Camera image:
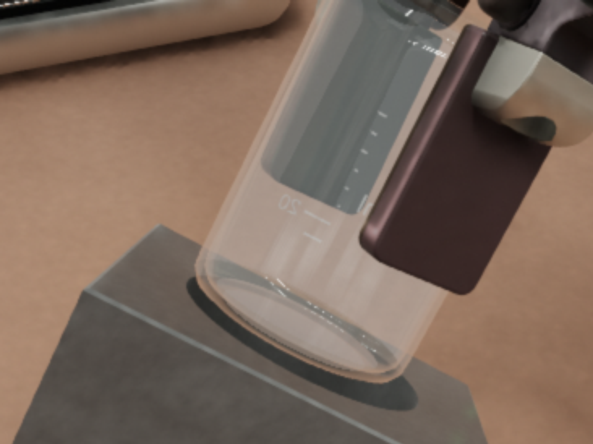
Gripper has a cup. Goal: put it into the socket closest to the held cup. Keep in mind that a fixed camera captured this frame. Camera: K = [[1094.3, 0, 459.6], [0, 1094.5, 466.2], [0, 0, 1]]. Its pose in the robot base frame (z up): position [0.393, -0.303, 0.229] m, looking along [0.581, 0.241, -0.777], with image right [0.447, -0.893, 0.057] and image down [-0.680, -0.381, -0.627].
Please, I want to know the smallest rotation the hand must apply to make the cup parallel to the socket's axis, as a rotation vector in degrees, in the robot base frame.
[0, -1, 0]
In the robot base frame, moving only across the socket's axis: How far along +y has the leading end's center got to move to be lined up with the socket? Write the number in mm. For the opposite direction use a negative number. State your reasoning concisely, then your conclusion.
Move right ≈ 2.9 mm, along [0.18, -0.91, -0.38]
Move farther from the camera ≈ -1.3 mm, along [0.76, 0.38, -0.53]
y: 2.9 × -0.91 + -1.3 × 0.38 = -3.1 mm
Final answer: -3.1
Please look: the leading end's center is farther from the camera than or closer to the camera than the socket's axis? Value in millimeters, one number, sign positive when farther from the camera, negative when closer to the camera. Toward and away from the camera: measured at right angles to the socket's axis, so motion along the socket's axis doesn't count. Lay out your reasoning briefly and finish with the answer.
Leading end at (293, 331), socket at (306, 341)
Gap along the axis ≈ 0.3 mm
Pushed straight in, it lands at (293, 332)
Its miss has a component of 1.6 px farther from the camera
Scale that way ≈ 1.25 px/mm
Offset = 1.6 / 1.25 = 1.3 mm
Final answer: 1.3
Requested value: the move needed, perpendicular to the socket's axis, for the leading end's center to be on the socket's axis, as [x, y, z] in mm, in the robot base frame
[-0.4, -3.1, -0.4]
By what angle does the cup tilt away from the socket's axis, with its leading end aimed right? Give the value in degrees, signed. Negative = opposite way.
0
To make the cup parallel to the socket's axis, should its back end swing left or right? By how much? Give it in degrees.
0°
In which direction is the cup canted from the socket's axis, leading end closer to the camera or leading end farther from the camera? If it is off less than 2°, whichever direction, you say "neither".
neither
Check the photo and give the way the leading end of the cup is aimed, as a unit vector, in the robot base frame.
[-0.64, 0.19, -0.75]
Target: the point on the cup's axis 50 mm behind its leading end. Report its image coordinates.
(422, 89)
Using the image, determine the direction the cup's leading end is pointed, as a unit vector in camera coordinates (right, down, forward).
[-0.50, 0.83, 0.25]
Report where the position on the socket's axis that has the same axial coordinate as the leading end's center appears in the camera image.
(307, 340)
